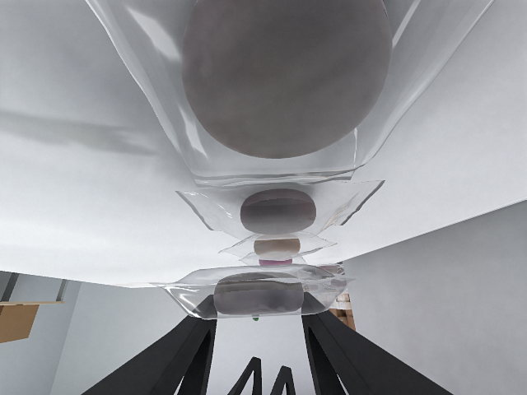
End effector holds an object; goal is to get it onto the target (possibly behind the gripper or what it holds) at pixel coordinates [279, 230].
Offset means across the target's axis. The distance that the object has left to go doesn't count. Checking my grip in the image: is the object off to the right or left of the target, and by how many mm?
Left, 12.0 mm
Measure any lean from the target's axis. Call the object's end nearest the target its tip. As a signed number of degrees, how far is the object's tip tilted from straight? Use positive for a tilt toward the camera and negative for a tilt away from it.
-4.3°
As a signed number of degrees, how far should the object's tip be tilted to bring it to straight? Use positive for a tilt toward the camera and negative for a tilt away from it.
+4.3°
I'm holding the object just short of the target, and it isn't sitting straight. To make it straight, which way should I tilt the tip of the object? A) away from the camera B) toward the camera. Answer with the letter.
B
